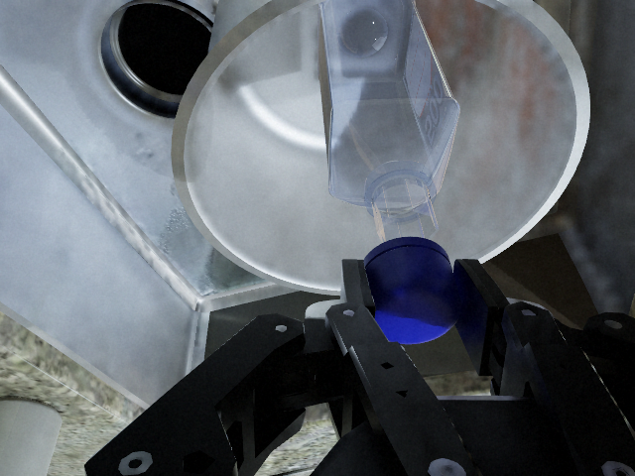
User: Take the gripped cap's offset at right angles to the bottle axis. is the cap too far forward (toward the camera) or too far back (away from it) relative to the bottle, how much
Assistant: too far forward, 16.7 mm
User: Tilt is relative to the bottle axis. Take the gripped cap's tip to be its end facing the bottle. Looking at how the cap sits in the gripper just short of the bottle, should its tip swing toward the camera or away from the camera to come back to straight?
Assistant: Its tip should swing 7° toward the camera.
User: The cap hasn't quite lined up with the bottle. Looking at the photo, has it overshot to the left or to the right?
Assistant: It has overshot to the left.
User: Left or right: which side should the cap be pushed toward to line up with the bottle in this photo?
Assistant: right
